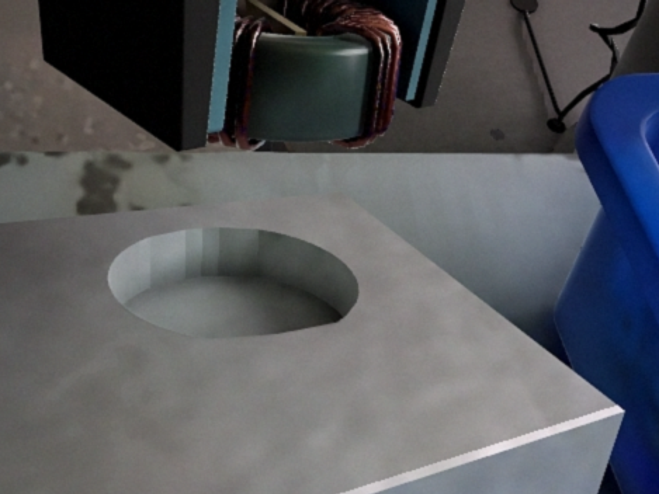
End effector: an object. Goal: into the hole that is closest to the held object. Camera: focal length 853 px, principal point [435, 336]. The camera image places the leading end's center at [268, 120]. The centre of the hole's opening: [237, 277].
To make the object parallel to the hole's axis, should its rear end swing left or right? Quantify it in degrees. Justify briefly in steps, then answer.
Leading end at [268, 120]
10 mm back along its center line: [271, 53]
If it were straight, that would be at [272, 53]
The difference has a component of 0.9 px left
At about 7.1 px/mm, that's 0.9 / 7.1 = 0.1 mm
Its rear end leans asin(0.1 / 10) = 1° that way, so its leading end points right
Answer: 1° right
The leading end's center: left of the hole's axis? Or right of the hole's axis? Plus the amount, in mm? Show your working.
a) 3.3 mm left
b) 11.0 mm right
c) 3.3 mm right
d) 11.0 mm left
Leading end at [268, 120], hole at [237, 277]
Gap along the axis ≈ 29.1 mm
Pushed straight in, it lands at [257, 291]
Its miss has a component of 20.1 px right
Scale that way ≈ 6.07 px/mm
Offset = 20.1 / 6.07 = 3.3 mm
Answer: c
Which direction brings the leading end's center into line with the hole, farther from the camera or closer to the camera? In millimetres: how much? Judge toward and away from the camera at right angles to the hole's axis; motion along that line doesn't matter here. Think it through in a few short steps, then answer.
Leading end at [268, 120], hole at [237, 277]
Gap along the axis ≈ 29.1 mm
Pushed straight in, it lands at [257, 291]
Its miss has a component of 12.0 px closer to the camera
Scale that way ≈ 2.78 px/mm
Offset = 12.0 / 2.78 = 4.3 mm
Answer: 4.3 mm farther
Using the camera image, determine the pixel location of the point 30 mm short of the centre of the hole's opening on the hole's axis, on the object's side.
[246, 104]
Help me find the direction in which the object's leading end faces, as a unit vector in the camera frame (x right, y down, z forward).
[-0.15, 0.86, 0.50]
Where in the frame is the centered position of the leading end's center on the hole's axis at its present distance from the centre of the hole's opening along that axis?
[246, 109]
